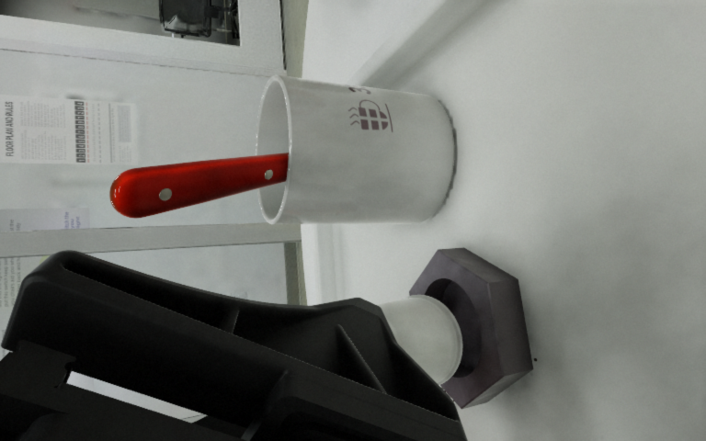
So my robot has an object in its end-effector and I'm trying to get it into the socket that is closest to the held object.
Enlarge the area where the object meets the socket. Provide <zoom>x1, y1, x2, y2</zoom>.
<zoom>320, 211, 550, 441</zoom>
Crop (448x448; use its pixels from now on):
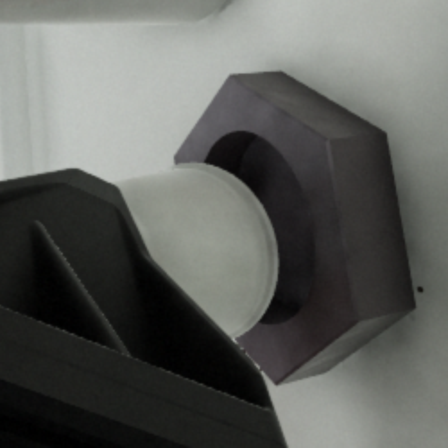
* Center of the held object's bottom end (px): (199,250)
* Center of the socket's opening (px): (250,225)
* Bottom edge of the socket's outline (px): (272,324)
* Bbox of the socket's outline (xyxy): [197, 131, 315, 324]
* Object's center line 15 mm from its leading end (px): (167,257)
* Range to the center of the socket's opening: 23.2 cm
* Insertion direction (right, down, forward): [0.91, -0.03, 0.41]
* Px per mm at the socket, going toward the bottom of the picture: 3.9
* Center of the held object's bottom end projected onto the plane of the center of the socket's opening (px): (245,242)
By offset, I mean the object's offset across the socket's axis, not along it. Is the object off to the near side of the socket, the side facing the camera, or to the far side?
far
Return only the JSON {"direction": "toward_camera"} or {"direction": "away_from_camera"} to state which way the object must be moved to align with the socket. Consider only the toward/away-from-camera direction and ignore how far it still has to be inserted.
{"direction": "toward_camera"}
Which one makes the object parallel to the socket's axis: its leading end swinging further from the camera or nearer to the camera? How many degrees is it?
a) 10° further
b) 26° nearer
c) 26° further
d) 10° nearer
b
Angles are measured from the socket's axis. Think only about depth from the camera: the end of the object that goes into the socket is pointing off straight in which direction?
Away from the camera
